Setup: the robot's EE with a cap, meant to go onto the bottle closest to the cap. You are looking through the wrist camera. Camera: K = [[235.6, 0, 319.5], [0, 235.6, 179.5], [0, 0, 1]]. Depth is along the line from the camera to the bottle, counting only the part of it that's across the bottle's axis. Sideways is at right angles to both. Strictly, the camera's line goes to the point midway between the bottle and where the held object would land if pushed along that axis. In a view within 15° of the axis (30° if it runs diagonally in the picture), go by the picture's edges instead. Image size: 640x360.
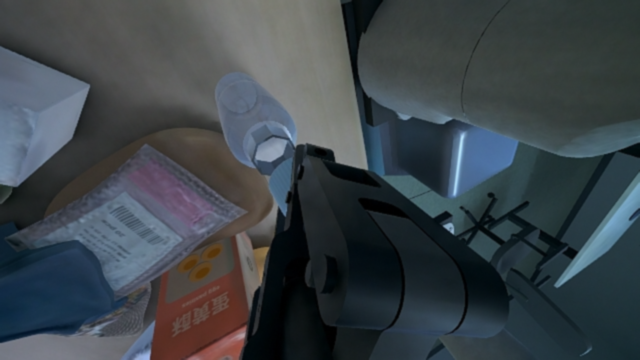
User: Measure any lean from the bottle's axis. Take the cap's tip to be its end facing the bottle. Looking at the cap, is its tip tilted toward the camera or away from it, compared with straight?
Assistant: toward
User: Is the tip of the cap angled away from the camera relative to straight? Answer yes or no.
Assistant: no
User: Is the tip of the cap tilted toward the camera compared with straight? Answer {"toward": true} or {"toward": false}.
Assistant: {"toward": true}
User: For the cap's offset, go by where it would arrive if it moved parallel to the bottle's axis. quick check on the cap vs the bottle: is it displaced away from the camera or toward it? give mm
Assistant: away from the camera, 12.1 mm
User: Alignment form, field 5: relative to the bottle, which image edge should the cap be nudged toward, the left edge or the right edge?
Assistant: Left edge
